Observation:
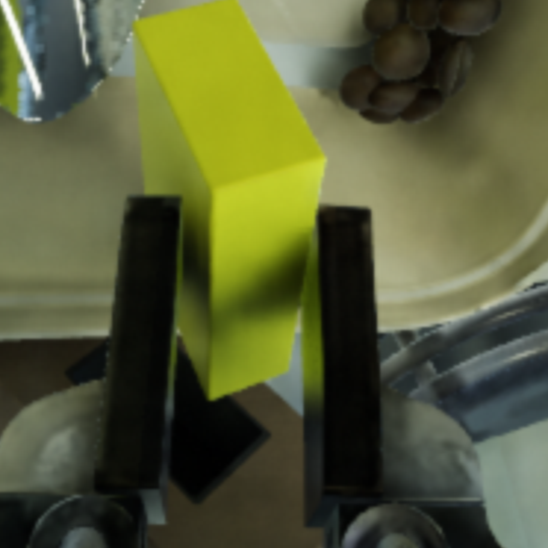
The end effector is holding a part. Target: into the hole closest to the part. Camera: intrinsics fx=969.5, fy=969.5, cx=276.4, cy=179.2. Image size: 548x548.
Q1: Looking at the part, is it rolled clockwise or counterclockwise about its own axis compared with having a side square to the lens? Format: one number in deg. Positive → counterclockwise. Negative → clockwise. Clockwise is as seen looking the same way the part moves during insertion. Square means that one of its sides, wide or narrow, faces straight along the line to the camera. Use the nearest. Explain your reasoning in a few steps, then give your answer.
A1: Across its leading end, its midline runs from [176, 327] to [256, 300]
Square to the camera, that would run from [174, 312] to [259, 315]
So it's rolled about 23° counterclockwise
Final answer: 23

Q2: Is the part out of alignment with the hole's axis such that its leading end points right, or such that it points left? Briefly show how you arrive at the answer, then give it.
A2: Leading end at [216, 313]
50 mm back along its center line: [223, 129]
If it were straight, that would be at [273, 104]
The difference has a component of 42.0 px left
At about 7.72 px/mm, that's 42.0 / 7.72 = 5.4 mm
Its tail end leans asin(5.4 / 50) = 6° that way, so its leading end points right
Final answer: Right

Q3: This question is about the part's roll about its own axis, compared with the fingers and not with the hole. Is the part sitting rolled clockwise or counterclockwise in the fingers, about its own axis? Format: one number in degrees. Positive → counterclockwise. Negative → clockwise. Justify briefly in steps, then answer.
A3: Across its leading end, its midline runs from [176, 327] to [256, 300]
Square in the fingers, that would run from [174, 312] to [259, 315]
So it's rolled about 23° counterclockwise
Final answer: 23

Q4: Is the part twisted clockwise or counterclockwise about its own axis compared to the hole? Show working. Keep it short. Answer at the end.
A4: Across its leading end, its midline runs from [176, 327] to [256, 300]
Matched to the hole, that would run from [186, 341] to [246, 287]
So it's rolled about 24° clockwise
Final answer: Clockwise

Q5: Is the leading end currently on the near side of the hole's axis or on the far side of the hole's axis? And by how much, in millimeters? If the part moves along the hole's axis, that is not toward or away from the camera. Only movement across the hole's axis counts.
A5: Far side, 2.6 mm

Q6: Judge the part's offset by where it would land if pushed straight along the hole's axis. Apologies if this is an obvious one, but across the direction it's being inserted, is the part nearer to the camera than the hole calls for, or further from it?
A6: further

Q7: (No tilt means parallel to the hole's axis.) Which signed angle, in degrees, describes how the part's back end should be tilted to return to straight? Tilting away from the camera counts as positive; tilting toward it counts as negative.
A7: +7°

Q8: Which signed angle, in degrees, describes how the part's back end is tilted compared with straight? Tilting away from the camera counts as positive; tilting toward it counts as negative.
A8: -7°

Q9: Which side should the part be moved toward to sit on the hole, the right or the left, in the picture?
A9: left

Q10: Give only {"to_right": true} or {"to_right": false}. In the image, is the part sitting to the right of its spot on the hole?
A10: {"to_right": true}
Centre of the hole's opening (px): [167, 403]
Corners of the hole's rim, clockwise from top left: [71, 375], [144, 320], [264, 432], [194, 498]
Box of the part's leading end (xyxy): [148, 234, 289, 403]
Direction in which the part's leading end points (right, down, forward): [-0.07, 0.58, 0.81]
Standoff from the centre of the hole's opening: 29.1 mm
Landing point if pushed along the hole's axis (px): [194, 397]
